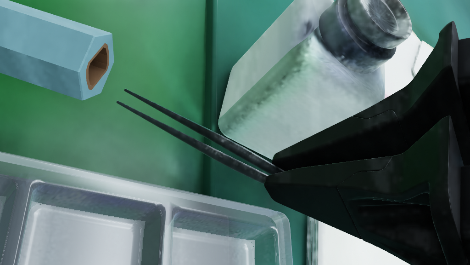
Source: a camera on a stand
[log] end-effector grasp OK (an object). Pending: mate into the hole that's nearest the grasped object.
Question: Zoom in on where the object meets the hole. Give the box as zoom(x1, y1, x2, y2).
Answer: zoom(50, 20, 190, 160)
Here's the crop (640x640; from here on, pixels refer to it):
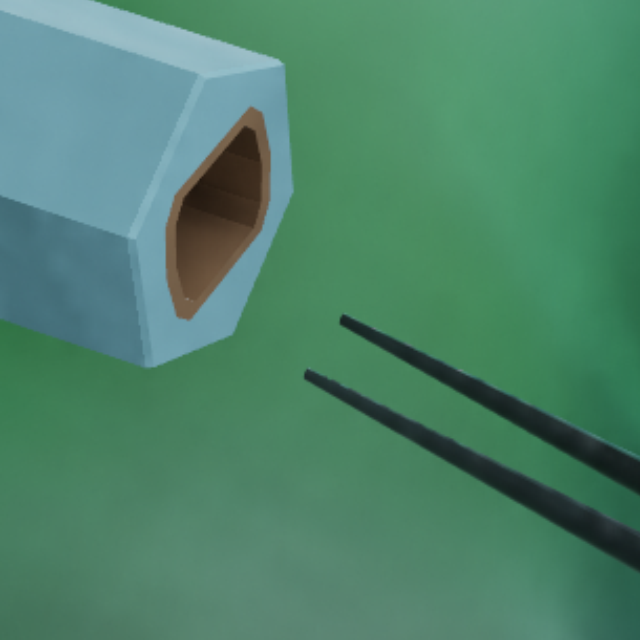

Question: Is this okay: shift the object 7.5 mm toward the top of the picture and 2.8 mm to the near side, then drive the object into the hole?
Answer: No. Swing the object's rear end 10 deg toward the top of the picture and 11 deg to the near side, pivoting on its leading end. Then make that move, and slide it straight in.

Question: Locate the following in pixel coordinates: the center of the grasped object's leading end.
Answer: [323, 345]

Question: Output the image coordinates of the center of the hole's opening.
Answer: [220, 213]

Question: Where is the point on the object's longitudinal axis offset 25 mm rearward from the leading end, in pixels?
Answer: [595, 490]

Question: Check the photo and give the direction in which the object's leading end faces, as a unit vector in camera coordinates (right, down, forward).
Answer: [-0.88, -0.47, -0.08]

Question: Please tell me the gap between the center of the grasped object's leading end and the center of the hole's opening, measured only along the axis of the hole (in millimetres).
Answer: 10.7 mm

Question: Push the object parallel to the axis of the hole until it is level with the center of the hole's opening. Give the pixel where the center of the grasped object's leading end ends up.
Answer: [204, 306]

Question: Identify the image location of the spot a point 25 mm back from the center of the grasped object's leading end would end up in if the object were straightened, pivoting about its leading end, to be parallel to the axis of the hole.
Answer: [608, 440]
